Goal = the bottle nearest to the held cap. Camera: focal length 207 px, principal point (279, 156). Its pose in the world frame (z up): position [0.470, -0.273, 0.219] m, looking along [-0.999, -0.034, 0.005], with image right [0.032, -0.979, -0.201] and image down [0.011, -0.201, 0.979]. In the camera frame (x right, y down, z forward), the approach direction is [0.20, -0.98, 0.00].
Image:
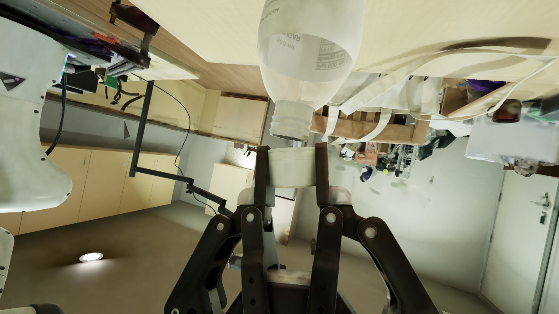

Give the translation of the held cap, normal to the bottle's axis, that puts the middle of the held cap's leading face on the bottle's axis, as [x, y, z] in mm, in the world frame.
[-3.2, 4.0, 0.0]

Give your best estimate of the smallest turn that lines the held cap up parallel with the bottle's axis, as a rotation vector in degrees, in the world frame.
[-14, -2, 0]

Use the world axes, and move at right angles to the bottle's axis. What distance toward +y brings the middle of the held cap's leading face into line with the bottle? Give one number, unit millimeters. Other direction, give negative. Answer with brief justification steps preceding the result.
Move to the right ≈ -4.2 mm, along [0.07, -1.00, 0.00]
Move away from the viewer ≈ 2.9 mm, along [-1.00, -0.07, 0.00]
y: -4.2 × -1.0 + 2.9 × -0.07 = 4.0 mm
=> 4.0

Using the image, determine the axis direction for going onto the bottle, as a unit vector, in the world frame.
[0.00, 0.00, -1.00]

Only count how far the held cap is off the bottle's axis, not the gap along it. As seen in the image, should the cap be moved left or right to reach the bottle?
Left
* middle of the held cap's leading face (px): (292, 149)
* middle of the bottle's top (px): (288, 138)
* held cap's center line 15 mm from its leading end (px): (293, 172)
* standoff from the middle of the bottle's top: 6.6 mm
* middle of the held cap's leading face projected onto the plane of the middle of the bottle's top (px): (294, 138)
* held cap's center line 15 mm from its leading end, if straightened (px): (287, 171)
